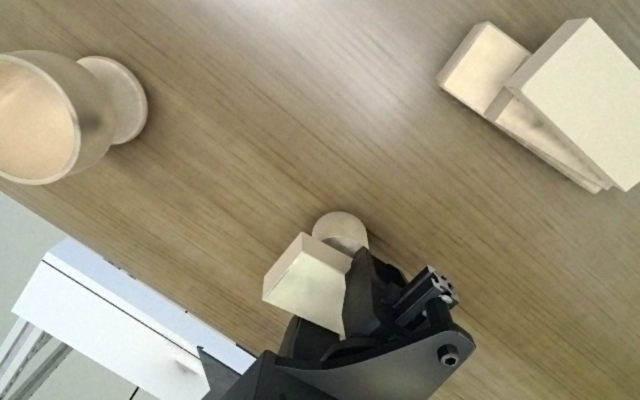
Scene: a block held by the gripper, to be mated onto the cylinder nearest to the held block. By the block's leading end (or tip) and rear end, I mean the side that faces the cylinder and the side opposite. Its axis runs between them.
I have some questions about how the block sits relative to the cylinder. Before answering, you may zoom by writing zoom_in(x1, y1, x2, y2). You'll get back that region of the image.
zoom_in(230, 130, 490, 390)
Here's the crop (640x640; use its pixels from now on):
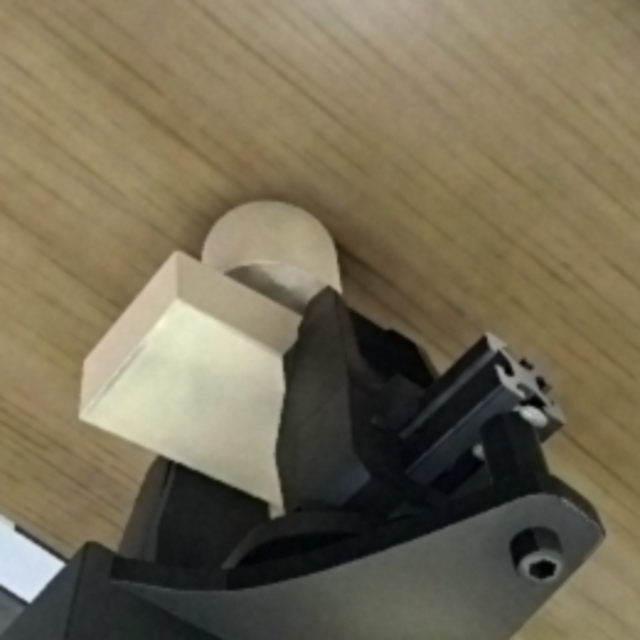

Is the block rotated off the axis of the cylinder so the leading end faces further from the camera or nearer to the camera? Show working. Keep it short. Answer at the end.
If it were straight, the block would be seen about 34° from end-on
It's seen about 43° from end-on
Its rear end leans 43 - 34 = 9° further from the camera, so its leading end points nearer to the camera
So: Nearer

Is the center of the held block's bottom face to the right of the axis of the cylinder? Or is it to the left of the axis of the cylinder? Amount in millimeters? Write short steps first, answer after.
Leading end at (267, 376), cylinder at (269, 331)
Gap along the axis ≈ 6.8 mm
Pushed straight on, it lands at (267, 356)
Its miss has a component of 1.1 px to the left
Scale that way ≈ 5.22 px/mm
Offset = 1.1 / 5.22 = 0.2 mm
So: Left, 0.2 mm

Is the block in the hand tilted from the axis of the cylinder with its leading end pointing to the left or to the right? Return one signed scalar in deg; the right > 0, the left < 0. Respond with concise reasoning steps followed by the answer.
Leading end at (267, 376)
10 mm back along its center line: (272, 415)
If it were straight, that would be at (266, 408)
The difference has a component of 6.0 px to the right
At about 5.67 px/mm, that's 6.0 / 5.67 = 1.1 mm
Its rear end leans asin(1.1 / 10) = 6° that way, so its leading end points to the left
So: -6

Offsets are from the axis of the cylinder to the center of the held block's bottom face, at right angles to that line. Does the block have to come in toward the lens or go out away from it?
in

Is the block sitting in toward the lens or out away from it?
out

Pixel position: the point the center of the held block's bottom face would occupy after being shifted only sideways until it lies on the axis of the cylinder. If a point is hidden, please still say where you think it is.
(268, 351)

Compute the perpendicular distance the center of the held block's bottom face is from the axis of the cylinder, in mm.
5.5 mm
